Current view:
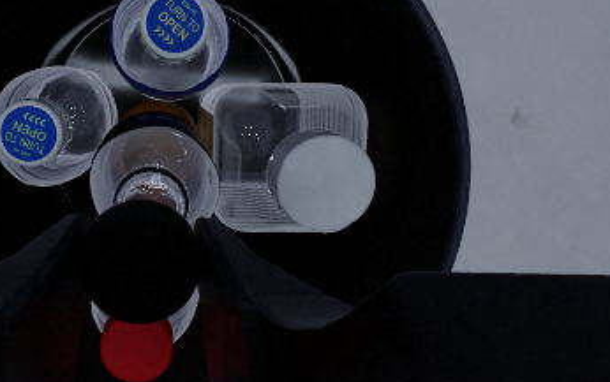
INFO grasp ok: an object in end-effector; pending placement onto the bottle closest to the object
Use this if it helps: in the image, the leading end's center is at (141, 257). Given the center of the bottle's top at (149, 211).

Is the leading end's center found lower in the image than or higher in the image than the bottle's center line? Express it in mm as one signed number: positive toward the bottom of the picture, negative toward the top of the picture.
-4.4
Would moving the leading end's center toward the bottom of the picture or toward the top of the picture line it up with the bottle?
Down
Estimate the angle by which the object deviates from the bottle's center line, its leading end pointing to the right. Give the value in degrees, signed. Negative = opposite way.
-2
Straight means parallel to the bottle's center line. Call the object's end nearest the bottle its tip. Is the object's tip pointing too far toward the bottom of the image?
Yes
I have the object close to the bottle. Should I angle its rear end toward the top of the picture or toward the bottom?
Bottom
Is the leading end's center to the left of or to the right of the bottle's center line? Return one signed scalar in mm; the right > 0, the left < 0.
0.8
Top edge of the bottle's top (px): (149, 179)
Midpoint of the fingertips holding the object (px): (141, 209)
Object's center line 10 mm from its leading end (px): (140, 261)
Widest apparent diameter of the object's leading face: 118 px
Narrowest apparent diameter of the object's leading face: 116 px
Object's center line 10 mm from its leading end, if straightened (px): (138, 270)
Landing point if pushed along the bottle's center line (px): (151, 200)
